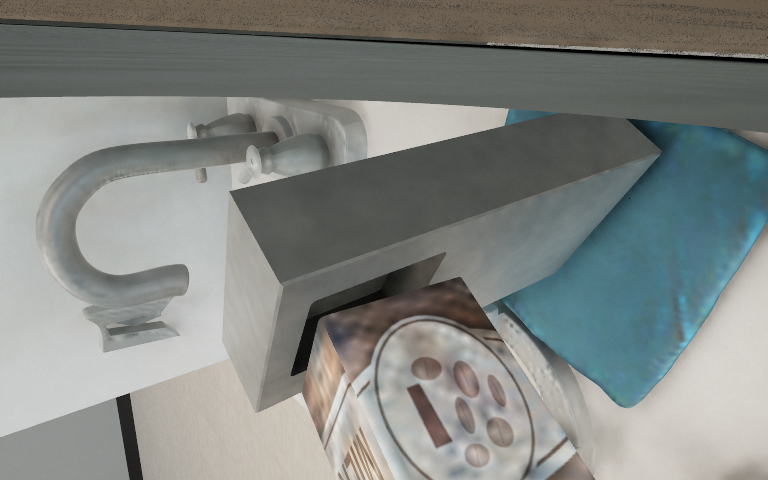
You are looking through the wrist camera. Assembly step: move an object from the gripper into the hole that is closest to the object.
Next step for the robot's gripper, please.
Swing the object's tail end 4 deg right and 6 deg away from the camera, pivoting on its leading end. Then guide it straight in.
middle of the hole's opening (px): x=366, y=316
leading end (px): x=378, y=337
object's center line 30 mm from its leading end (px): x=436, y=450
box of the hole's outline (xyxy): [289, 250, 448, 377]
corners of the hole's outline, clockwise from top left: x=311, y=302, x=448, y=250, x=404, y=326, x=289, y=377
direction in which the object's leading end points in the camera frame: [-0.43, -0.73, 0.52]
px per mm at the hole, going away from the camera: 1.3
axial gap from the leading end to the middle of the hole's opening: 7 mm
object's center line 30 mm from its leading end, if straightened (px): x=446, y=446
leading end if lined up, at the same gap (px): x=379, y=337
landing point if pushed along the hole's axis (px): x=365, y=317
